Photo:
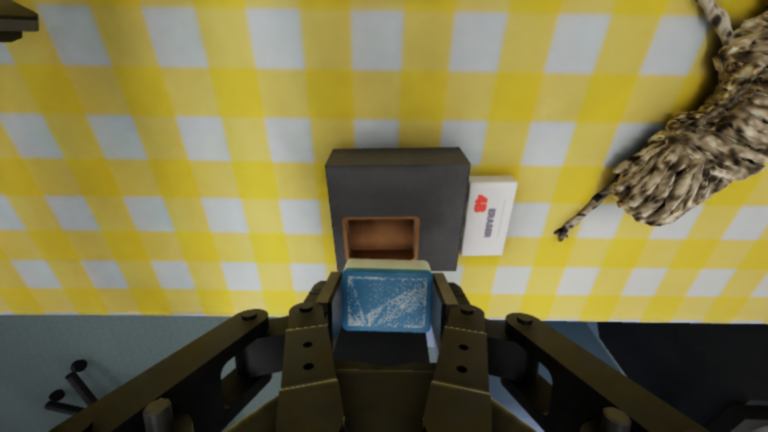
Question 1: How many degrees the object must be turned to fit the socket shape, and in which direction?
2° counterclockwise
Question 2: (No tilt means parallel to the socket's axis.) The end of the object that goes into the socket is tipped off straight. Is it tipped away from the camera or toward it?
away
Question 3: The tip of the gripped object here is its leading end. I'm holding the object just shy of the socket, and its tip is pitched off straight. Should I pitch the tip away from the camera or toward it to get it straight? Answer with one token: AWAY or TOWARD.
TOWARD
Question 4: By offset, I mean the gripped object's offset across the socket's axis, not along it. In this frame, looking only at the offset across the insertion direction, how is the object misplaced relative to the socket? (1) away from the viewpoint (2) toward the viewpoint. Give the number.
1
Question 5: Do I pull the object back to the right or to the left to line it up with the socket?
left
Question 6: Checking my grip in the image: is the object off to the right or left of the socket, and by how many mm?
Right, 3.6 mm
